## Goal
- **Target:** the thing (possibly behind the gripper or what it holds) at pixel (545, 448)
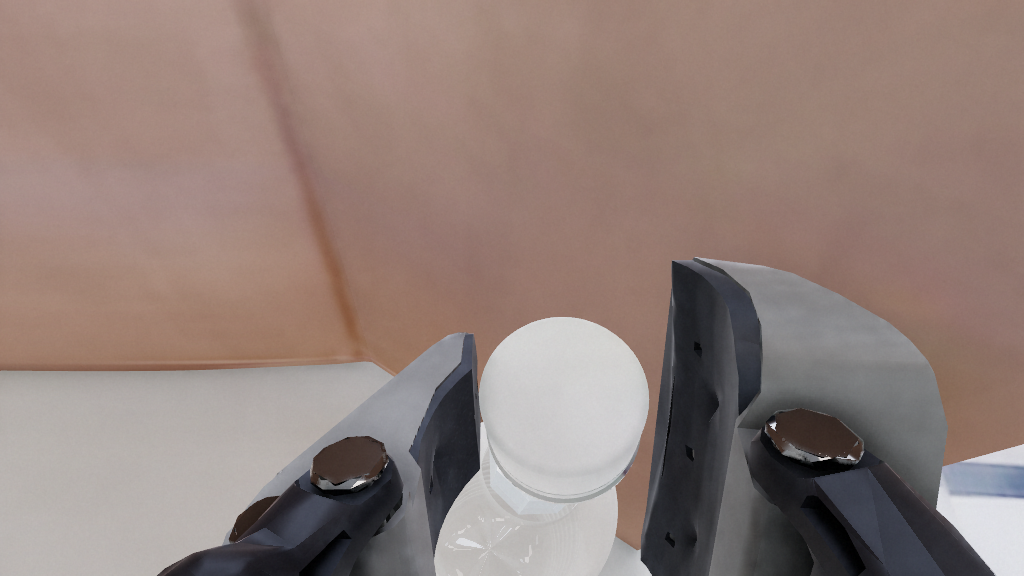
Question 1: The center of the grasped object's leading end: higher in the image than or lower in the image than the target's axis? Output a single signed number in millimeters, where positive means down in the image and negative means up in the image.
+0.1
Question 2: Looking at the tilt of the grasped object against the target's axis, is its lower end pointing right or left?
right
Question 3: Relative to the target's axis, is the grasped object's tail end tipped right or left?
left
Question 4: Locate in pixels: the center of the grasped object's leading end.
(562, 423)
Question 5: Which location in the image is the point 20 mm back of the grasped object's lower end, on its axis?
(561, 388)
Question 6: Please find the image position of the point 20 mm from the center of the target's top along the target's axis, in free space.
(561, 422)
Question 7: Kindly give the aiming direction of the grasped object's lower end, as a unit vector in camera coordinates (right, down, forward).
[0.09, 0.54, 0.84]
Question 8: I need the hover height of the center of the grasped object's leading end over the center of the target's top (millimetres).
19.2 mm
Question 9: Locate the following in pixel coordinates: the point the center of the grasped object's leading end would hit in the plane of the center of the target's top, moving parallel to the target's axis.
(546, 448)
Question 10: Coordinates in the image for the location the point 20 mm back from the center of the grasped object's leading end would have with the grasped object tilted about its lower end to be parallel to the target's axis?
(584, 388)
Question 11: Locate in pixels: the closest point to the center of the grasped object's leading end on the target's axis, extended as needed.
(561, 423)
